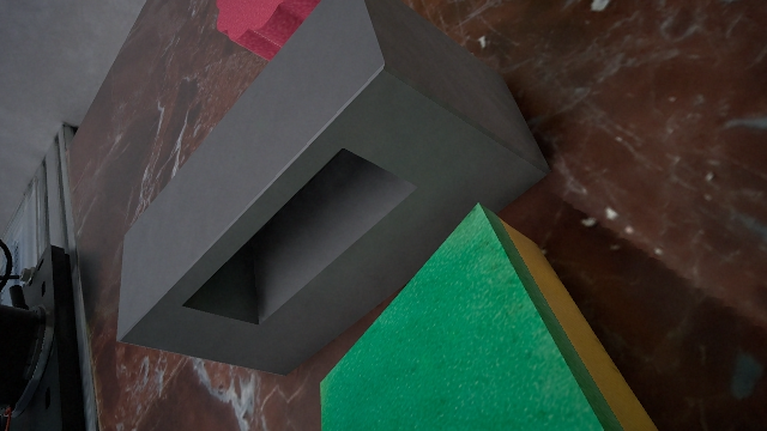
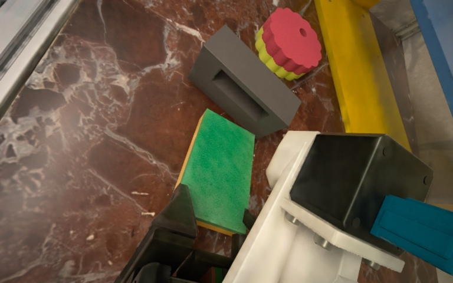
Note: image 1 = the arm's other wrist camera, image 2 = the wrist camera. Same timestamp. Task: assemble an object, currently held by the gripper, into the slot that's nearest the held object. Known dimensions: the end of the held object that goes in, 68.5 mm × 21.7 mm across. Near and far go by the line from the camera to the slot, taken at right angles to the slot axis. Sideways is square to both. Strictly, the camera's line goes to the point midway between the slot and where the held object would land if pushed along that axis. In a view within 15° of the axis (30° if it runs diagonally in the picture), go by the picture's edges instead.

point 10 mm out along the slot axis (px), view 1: (298, 279)
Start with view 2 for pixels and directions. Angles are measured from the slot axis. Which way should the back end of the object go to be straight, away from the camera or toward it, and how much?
Away from the camera, 15.5 degrees.
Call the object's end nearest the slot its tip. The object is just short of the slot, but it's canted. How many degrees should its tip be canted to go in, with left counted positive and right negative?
-16.5°
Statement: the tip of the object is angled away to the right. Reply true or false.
false
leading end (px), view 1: (424, 314)
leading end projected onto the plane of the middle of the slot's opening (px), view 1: (407, 253)
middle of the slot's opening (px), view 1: (294, 249)
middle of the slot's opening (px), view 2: (239, 97)
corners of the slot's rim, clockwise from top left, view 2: (219, 67), (270, 114), (256, 122), (210, 80)
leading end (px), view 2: (227, 126)
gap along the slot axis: 21.2 mm
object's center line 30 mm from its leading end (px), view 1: (448, 392)
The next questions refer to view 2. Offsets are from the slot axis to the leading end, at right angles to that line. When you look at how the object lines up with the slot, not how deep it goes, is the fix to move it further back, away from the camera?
No
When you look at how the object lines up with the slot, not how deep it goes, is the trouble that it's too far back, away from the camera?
Yes
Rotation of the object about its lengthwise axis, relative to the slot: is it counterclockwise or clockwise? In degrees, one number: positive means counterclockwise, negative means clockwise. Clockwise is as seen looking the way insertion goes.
1.4
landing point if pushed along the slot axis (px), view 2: (236, 115)
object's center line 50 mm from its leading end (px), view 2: (220, 160)
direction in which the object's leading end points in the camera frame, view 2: [0.16, -0.77, 0.62]
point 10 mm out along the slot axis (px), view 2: (235, 103)
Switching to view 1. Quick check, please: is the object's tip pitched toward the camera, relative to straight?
No
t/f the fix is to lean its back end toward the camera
false
